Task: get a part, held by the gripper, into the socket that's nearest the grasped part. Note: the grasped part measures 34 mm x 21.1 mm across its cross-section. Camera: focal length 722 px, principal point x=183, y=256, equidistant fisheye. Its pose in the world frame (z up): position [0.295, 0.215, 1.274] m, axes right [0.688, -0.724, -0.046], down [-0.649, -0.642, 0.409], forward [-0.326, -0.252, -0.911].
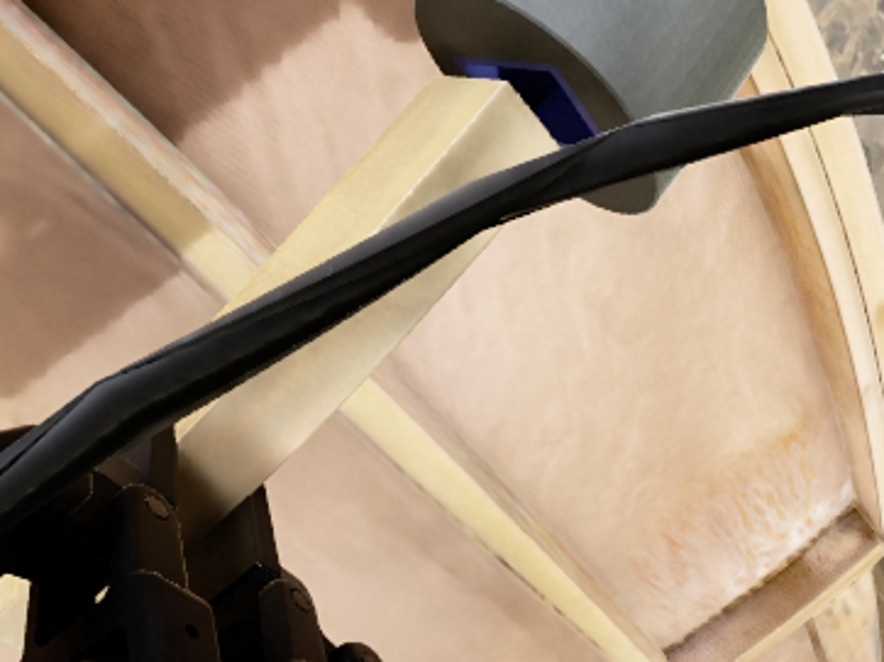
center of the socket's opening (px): x=530, y=105
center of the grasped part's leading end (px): x=495, y=110
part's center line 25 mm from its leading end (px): x=424, y=193
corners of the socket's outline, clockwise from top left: x=461, y=63, x=550, y=71, x=607, y=154, x=515, y=131
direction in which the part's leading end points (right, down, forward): [0.67, -0.74, -0.12]
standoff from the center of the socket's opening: 6 mm
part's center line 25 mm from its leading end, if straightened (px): x=422, y=191
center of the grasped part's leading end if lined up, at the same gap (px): x=515, y=123
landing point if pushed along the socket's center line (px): x=511, y=92
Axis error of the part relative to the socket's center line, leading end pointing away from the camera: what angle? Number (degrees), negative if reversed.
-1
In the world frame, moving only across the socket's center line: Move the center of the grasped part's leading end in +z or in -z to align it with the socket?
+z
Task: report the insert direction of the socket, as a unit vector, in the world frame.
[0.97, 0.00, -0.22]
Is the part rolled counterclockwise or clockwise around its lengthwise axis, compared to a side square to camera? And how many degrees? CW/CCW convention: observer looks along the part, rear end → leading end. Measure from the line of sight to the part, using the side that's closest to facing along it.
25° clockwise
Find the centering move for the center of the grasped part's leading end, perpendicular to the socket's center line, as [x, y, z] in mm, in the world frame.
[1.0, -3.5, 4.3]
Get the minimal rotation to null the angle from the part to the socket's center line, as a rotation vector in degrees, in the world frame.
[0, 0, -1]
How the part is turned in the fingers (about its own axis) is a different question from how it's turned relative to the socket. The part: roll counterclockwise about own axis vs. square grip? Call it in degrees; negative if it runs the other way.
-2
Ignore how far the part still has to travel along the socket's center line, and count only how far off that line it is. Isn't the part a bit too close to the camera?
No
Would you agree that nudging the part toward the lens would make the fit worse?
No
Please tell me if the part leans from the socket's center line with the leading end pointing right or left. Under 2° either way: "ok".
ok
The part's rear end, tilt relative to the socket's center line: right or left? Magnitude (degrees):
1° right
